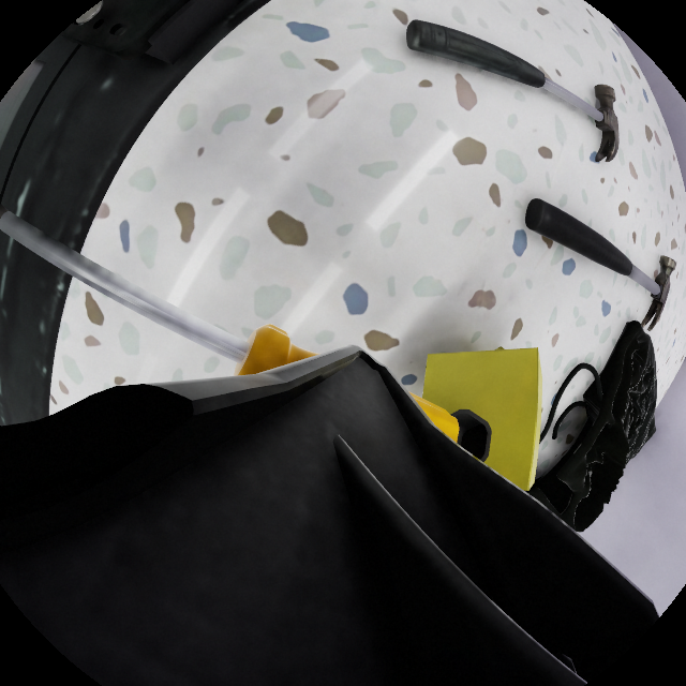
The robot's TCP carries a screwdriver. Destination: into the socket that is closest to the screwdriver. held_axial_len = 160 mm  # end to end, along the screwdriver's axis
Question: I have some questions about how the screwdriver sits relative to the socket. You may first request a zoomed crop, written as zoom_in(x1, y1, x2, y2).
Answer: zoom_in(370, 370, 500, 500)
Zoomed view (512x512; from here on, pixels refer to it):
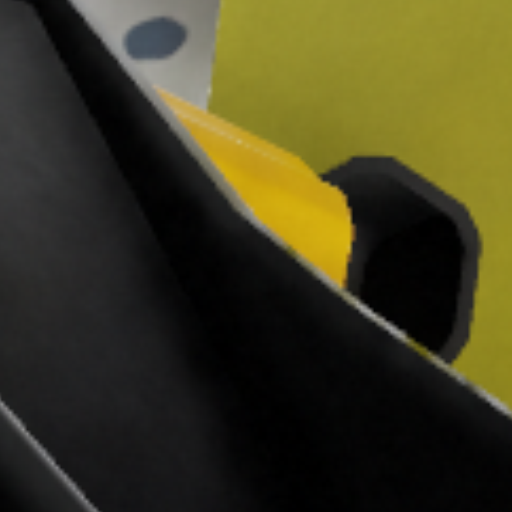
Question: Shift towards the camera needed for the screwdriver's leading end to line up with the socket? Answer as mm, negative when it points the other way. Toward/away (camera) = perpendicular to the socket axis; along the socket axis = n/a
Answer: 2
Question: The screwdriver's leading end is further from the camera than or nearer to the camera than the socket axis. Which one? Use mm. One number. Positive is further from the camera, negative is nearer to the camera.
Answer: 2
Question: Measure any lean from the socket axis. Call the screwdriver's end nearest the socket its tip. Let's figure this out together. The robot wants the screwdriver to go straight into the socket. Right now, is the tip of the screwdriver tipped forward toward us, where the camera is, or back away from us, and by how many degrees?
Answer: Forward toward us, 17.7 degrees.
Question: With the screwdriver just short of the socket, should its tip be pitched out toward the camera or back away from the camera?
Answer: Back away from the camera
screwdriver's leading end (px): x=277, y=261
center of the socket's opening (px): x=358, y=281
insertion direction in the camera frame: [0.63, 0.36, 0.68]
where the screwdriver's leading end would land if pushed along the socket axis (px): x=340, y=277
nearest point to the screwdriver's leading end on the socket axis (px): x=299, y=266
